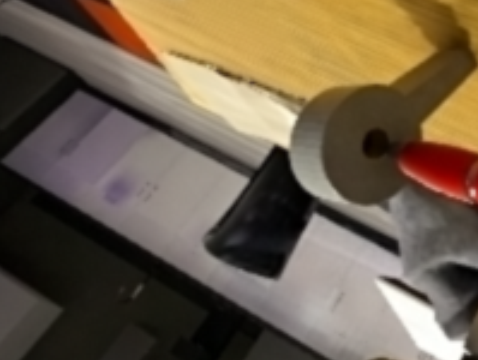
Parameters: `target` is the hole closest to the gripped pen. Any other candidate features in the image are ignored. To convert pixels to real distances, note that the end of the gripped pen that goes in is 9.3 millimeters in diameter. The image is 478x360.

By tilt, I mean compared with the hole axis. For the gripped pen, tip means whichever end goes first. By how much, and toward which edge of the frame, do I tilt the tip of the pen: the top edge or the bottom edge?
6° toward the bottom edge
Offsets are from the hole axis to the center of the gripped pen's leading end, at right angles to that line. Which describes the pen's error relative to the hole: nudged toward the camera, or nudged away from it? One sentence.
It's nudged toward the camera.
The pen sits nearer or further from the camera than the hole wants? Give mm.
Nearer, 2.0 mm.
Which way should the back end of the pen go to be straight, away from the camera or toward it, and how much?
Away from the camera, 3 degrees.
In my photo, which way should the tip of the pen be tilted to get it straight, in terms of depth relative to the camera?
Toward the camera
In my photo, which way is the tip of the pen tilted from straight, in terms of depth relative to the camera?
Away from the camera
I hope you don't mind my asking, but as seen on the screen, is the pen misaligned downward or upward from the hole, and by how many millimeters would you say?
Downward, 1.3 mm
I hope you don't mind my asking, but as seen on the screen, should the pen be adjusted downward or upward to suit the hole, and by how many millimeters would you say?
Upward, 1.3 mm
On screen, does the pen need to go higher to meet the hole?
Yes
